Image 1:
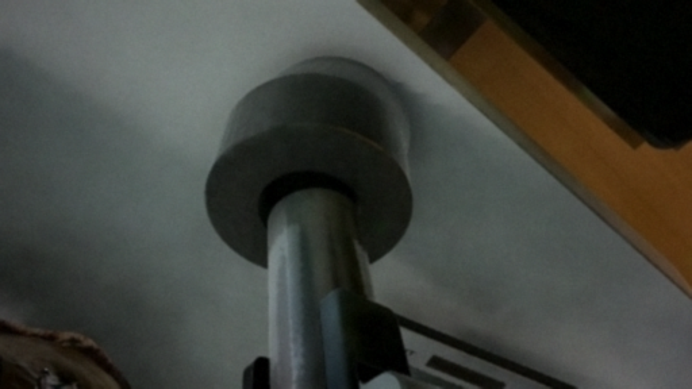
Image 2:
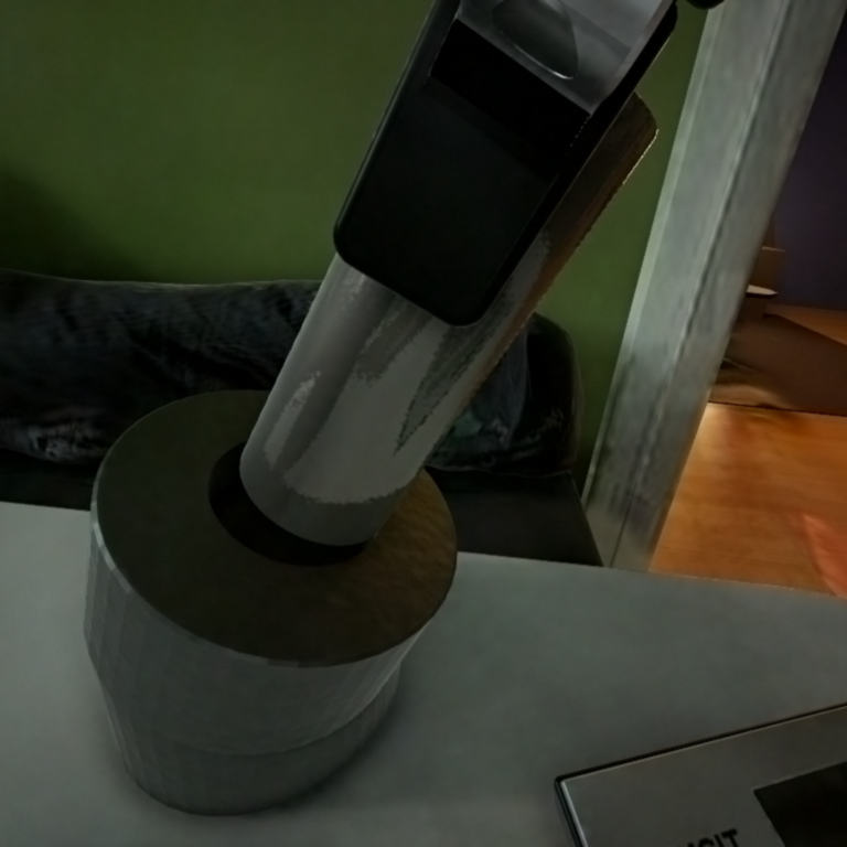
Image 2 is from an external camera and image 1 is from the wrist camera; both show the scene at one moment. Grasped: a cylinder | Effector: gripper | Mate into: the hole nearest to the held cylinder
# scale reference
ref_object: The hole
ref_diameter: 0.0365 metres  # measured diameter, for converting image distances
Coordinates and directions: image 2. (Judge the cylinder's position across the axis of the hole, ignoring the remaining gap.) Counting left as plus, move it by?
2.4 mm
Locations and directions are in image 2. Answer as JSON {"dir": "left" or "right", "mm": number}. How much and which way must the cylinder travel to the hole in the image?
{"dir": "left", "mm": 2.4}
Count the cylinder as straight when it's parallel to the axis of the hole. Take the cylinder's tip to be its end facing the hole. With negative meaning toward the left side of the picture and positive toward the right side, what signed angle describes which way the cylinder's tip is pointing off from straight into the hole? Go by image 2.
-6°
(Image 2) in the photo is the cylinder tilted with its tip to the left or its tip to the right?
left
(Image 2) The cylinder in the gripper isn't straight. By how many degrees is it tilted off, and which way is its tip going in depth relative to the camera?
4°, tip toward the camera
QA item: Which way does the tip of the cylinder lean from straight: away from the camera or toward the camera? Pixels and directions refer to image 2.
The tip leans 4° toward the camera.
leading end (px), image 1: (314, 221)
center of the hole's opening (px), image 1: (309, 211)
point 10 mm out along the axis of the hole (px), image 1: (307, 230)
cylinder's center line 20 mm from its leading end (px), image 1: (318, 264)
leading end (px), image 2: (316, 484)
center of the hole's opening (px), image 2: (300, 493)
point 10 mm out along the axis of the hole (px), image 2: (314, 459)
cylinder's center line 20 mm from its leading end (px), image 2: (359, 411)
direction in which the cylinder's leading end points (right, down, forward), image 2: [-0.50, 0.75, 0.44]
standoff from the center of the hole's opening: 3.9 mm
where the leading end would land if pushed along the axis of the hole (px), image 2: (311, 497)
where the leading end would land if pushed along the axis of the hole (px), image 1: (314, 214)
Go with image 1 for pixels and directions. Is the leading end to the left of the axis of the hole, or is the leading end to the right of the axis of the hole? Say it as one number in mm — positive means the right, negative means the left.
2.0
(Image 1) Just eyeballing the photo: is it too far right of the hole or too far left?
It's too far right.
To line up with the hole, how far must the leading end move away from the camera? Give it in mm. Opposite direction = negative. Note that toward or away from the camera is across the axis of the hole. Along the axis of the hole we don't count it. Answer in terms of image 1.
-1.3
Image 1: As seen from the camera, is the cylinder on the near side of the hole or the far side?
far
